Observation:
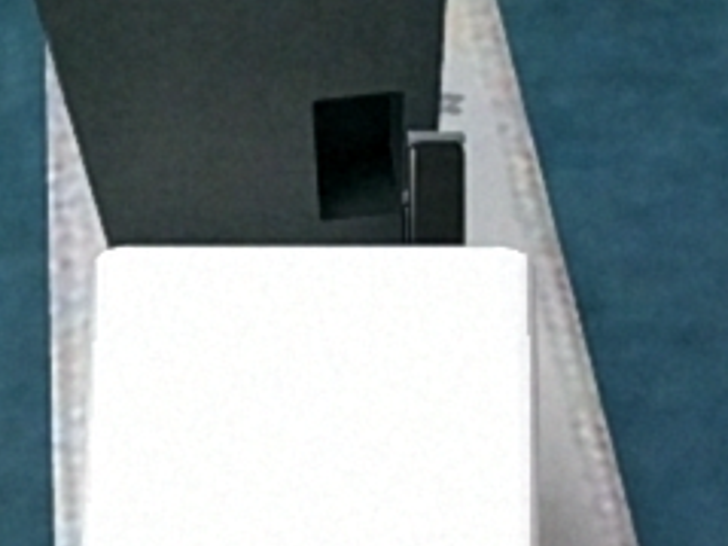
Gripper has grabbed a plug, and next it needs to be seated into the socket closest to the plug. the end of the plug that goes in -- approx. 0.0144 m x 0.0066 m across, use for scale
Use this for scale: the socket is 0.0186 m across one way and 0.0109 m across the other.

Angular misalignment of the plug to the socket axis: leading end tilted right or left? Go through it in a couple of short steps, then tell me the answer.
Leading end at (432, 163)
30 mm back along its center line: (432, 401)
If it were straight, that would be at (469, 361)
The difference has a component of 42.1 px left
At about 8.8 px/mm, that's 42.1 / 8.8 = 4.8 mm
Its tail end leans asin(4.8 / 30) = 9° that way, so its leading end points right
So: right
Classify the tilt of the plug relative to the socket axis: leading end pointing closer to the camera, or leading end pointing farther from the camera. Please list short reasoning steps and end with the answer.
If it were straight, the plug would be seen about 43° from end-on
It's seen about 59° from end-on
Its tail end leans 59 - 43 = 16° farther from the camera, so its leading end points closer to the camera
So: closer
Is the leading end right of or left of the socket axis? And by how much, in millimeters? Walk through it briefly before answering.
Leading end at (432, 163), socket at (359, 159)
Gap along the axis ≈ 3.3 mm
Pushed straight in, it lands at (428, 144)
Its miss has a component of 71.2 px right
Scale that way ≈ 8.18 px/mm
Offset = 71.2 / 8.18 = 8.7 mm
So: 8.7 mm right
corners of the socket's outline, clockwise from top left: (311, 100), (404, 90), (401, 212), (319, 221)
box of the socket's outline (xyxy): [311, 90, 404, 221]
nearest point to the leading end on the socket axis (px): (362, 179)
